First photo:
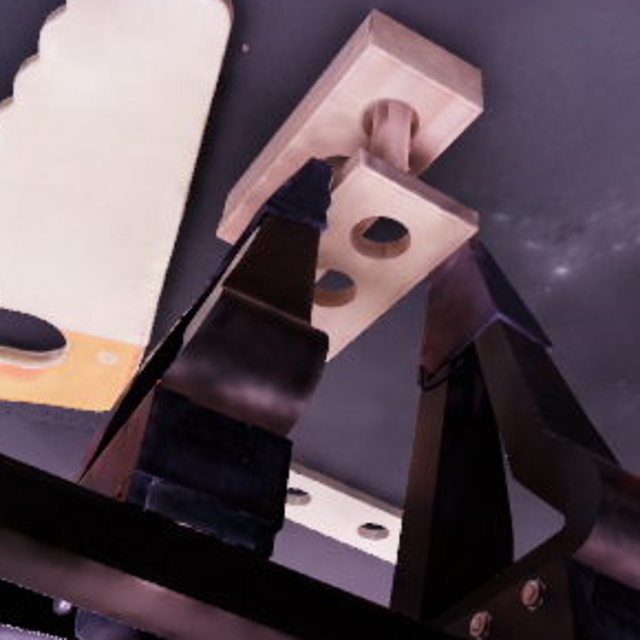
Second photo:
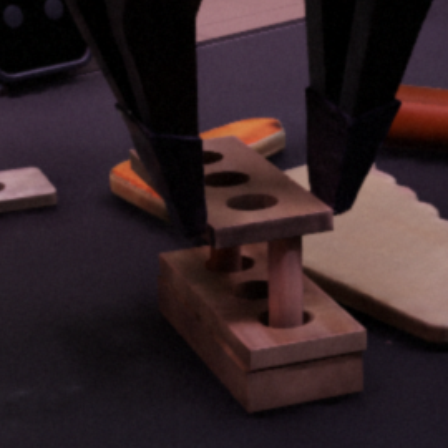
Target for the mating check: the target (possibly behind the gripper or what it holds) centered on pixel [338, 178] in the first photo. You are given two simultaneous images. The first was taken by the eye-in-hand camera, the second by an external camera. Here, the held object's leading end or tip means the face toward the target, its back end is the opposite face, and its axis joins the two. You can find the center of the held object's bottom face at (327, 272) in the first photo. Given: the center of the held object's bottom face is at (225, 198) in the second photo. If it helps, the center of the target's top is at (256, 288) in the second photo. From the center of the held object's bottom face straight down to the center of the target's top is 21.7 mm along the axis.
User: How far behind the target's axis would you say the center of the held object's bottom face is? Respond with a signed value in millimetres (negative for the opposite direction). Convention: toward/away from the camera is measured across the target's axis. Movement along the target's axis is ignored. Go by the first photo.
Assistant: 9

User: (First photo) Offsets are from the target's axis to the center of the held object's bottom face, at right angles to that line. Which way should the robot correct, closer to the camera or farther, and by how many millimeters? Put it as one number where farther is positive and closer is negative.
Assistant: -9 mm
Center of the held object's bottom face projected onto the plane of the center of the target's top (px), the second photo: (229, 280)
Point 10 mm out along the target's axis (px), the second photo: (255, 250)

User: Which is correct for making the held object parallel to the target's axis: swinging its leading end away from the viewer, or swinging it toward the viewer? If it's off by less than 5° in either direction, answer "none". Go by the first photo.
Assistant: none
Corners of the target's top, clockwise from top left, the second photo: (156, 253), (263, 235), (368, 329), (248, 350)
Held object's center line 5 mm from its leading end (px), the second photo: (224, 178)
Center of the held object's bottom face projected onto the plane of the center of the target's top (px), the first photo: (335, 207)
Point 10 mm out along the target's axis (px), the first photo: (335, 207)

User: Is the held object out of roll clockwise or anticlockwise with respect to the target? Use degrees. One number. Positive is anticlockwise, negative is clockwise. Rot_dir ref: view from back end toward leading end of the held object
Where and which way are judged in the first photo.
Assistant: -1
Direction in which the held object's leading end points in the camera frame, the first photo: [0.13, -0.69, 0.71]
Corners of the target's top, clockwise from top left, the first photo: (370, 41), (485, 110), (313, 286), (214, 236)
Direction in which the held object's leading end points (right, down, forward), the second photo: [0.06, 0.92, 0.39]
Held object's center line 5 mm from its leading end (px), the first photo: (324, 289)
